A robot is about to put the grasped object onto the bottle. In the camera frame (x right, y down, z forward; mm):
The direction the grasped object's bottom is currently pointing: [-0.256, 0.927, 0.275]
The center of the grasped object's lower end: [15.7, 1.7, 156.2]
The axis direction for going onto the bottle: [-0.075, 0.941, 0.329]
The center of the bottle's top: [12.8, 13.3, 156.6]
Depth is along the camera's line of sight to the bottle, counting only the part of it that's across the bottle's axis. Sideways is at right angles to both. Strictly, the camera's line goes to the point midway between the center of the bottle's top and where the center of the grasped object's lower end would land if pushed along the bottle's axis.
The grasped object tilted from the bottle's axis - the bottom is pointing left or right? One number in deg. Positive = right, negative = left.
-10
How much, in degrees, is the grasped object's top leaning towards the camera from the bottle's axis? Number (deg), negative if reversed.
-4
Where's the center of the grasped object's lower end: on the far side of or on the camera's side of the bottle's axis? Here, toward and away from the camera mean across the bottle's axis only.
far side
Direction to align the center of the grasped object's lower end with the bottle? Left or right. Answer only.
left
